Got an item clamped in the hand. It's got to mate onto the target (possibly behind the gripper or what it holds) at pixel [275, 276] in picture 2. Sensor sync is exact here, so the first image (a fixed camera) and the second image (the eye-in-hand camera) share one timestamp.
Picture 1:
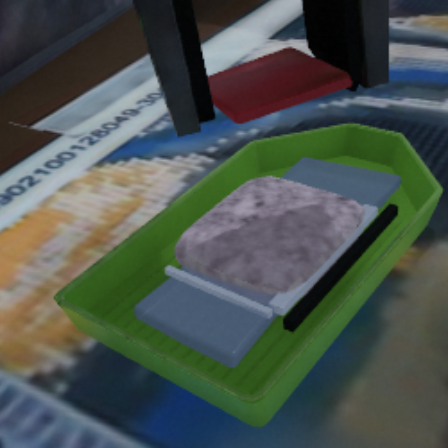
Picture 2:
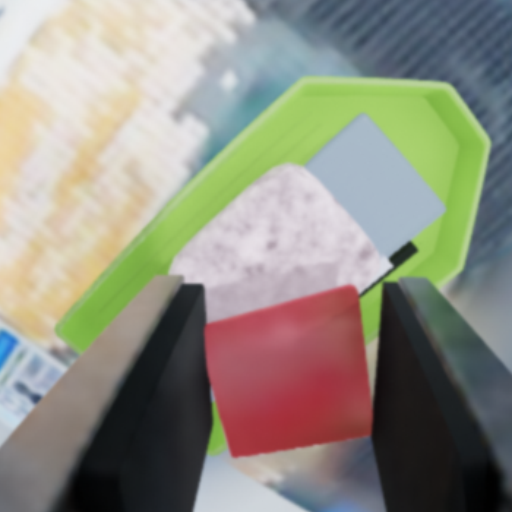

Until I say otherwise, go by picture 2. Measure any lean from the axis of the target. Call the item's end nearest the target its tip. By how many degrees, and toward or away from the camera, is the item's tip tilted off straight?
5 degrees, away from the camera.
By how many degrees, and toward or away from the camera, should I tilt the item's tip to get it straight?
5 degrees, toward the camera.
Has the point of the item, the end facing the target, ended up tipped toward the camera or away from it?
Away from it
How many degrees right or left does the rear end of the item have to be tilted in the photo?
4° right.
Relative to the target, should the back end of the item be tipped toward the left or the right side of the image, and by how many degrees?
Toward the right side, 4 degrees
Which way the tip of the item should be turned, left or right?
It should be turned to the left.
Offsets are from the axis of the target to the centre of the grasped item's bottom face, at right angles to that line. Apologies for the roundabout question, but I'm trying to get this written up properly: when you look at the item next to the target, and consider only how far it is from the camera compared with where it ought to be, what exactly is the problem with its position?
It's too far from the camera
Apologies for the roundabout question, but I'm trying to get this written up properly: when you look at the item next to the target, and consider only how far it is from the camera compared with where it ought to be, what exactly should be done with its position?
Move it closer to the camera
